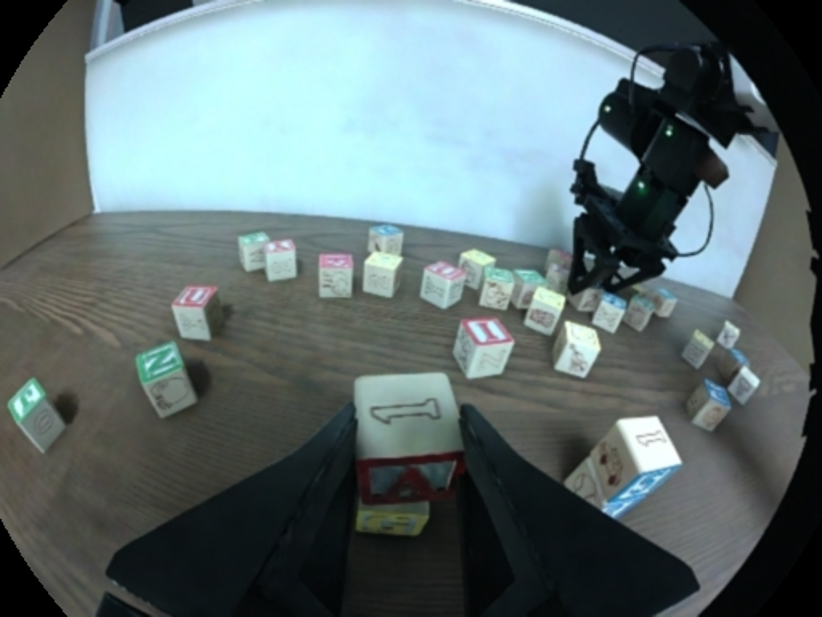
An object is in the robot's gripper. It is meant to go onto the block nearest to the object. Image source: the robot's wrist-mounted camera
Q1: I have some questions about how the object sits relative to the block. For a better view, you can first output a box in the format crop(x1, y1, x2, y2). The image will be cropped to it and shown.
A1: crop(290, 330, 530, 570)
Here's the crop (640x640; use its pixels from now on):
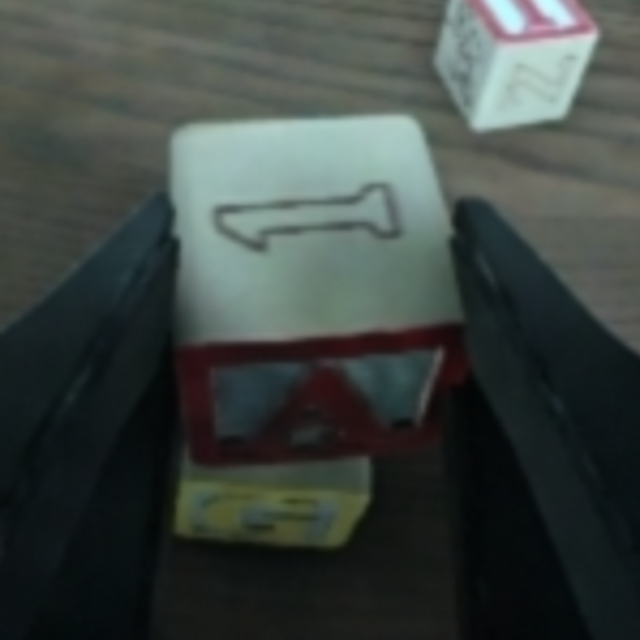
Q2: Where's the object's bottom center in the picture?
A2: (301, 360)
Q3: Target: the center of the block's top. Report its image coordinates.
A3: (274, 401)
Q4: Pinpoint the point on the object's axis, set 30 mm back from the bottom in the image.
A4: (314, 216)
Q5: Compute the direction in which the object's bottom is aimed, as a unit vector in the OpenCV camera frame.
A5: [-0.06, 0.85, 0.52]
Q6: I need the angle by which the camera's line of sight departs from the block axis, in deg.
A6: 27°
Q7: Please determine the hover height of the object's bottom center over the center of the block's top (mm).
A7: 23.7 mm
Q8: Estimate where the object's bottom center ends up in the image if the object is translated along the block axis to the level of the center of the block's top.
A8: (283, 431)
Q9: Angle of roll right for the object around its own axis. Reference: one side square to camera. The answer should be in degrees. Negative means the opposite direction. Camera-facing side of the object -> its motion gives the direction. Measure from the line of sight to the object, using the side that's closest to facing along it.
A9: 11
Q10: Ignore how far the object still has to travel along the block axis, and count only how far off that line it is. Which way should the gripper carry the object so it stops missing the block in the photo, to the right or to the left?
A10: It should carry it to the left.
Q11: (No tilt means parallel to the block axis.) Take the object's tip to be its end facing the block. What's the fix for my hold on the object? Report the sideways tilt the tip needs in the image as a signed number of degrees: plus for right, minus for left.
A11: -4°
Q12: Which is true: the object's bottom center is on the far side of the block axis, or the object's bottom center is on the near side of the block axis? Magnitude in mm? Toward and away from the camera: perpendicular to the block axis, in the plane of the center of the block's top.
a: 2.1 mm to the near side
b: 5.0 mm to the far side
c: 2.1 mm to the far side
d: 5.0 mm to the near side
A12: d
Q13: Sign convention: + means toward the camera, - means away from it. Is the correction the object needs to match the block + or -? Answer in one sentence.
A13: The correction is -.
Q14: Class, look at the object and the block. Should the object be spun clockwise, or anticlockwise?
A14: clockwise
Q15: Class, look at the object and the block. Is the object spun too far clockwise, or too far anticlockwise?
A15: anticlockwise
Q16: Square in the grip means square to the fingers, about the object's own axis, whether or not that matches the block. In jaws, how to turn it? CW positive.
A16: +8°
